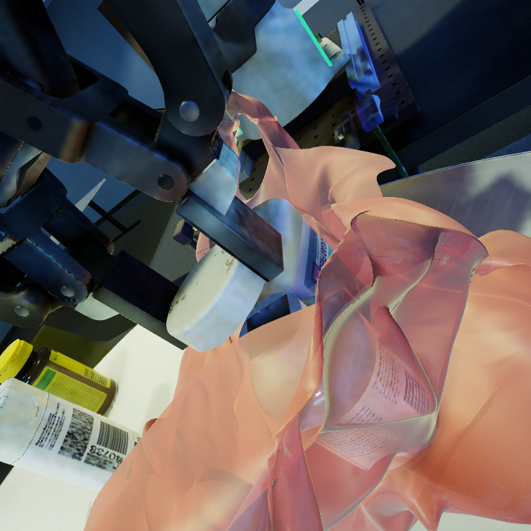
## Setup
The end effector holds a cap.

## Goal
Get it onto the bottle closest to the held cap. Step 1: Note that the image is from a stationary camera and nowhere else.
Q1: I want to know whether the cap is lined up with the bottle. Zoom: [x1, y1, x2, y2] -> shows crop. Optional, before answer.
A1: [160, 230, 360, 430]
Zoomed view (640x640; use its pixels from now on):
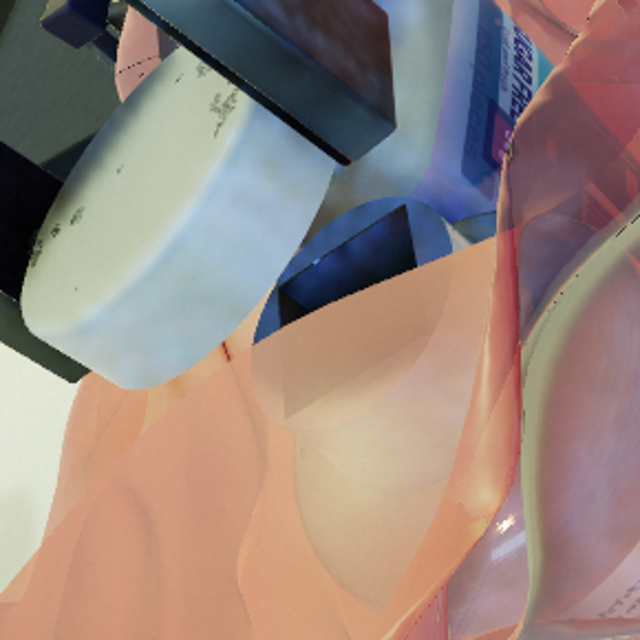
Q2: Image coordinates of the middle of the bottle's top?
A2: [346, 307]
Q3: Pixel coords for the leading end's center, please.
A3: [215, 224]
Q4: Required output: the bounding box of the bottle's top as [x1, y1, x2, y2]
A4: [249, 195, 454, 430]
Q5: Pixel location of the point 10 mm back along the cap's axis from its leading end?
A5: [144, 174]
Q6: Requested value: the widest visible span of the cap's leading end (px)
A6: 369
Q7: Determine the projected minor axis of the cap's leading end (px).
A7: 143
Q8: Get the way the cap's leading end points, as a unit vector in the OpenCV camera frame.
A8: [0.71, 0.57, 0.41]
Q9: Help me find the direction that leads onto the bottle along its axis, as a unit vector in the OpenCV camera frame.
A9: [0.64, 0.57, 0.52]
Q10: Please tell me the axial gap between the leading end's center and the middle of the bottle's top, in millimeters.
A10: 21.4
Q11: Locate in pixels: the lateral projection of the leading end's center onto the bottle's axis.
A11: [222, 212]
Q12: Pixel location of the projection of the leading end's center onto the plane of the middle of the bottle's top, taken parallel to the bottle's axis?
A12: [341, 319]
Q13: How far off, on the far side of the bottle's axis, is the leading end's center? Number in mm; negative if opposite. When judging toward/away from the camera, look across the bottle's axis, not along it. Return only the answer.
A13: -0.5
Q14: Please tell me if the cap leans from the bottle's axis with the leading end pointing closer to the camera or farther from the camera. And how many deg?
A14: 7 degrees closer
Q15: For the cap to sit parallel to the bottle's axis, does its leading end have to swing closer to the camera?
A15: No
